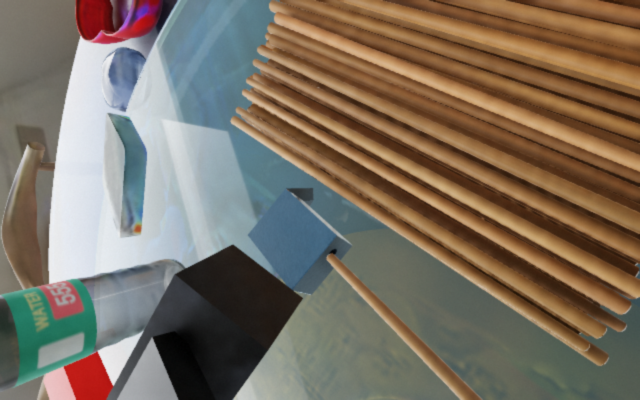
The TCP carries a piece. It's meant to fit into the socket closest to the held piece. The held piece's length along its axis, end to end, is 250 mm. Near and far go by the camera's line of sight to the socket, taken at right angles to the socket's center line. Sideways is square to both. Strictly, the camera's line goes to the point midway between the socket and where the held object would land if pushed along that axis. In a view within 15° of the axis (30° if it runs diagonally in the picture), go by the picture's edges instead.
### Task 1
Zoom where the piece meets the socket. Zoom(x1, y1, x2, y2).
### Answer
zoom(280, 220, 380, 320)
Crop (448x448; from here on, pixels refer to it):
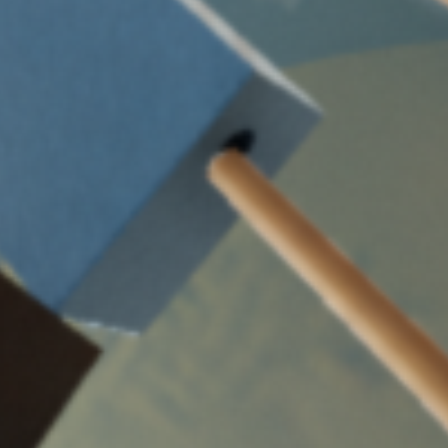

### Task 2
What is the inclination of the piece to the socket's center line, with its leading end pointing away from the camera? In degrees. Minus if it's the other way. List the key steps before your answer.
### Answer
If it were straight, the piece would be seen about 61° from end-on
It's seen about 68° from end-on
Its back end leans 68 - 61 = 7° away from the camera, so its leading end points toward the camera
Answer: -7

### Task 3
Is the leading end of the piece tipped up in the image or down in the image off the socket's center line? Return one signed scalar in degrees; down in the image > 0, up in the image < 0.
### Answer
0

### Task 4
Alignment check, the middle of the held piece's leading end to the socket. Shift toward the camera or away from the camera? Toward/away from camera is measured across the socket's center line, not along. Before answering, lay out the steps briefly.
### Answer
Leading end at (219, 160), socket at (235, 148)
Gap along the axis ≈ 1.9 mm
Pushed straight in, it lands at (210, 151)
Its miss has a component of 15.9 px toward the camera
Scale that way ≈ 3.7 px/mm
Offset = 15.9 / 3.7 = 4.3 mm
Answer: away

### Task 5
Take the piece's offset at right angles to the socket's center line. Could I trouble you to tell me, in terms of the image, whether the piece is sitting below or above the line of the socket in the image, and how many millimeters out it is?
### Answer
Below, 2.6 mm

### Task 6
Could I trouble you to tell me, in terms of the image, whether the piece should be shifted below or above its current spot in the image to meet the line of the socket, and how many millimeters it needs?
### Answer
Above, 2.6 mm

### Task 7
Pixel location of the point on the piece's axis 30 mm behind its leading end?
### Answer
(387, 330)

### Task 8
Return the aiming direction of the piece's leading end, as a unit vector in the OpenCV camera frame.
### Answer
[-0.64, -0.57, 0.51]
